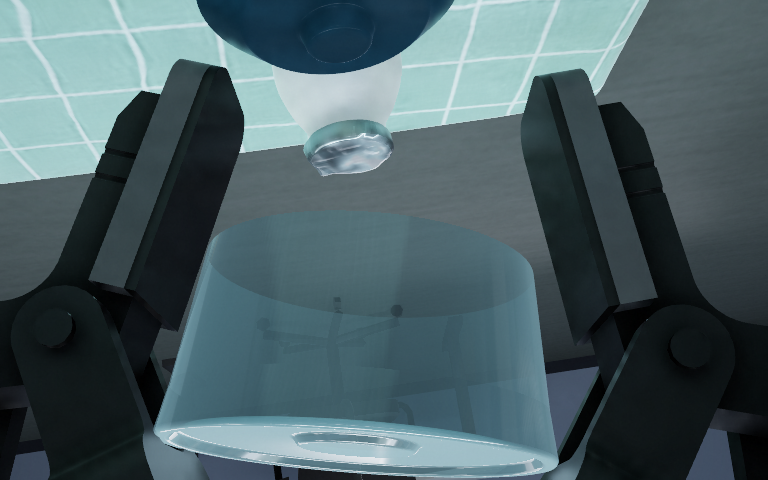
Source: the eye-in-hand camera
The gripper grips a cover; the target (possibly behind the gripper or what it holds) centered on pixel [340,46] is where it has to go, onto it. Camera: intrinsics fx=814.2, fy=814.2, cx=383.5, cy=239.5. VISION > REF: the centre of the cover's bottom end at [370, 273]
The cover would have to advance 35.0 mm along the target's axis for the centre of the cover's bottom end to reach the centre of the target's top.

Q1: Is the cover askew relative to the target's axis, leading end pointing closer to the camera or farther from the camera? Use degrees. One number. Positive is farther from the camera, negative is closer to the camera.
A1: 1

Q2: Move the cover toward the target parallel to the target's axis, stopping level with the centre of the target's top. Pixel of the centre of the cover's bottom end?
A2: [339, 69]

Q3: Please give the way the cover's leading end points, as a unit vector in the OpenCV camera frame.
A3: [0.07, -0.93, 0.36]

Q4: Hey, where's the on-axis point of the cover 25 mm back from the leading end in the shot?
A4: [356, 445]

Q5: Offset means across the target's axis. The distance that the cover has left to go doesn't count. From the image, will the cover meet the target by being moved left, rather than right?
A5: No

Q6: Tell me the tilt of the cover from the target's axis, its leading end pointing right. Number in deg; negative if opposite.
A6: 12

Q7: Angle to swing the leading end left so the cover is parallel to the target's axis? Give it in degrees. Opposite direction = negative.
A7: 12

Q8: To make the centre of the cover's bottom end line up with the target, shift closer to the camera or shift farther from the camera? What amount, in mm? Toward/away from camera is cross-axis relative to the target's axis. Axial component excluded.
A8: closer, 6.5 mm

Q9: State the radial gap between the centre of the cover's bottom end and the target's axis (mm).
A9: 6.6 mm
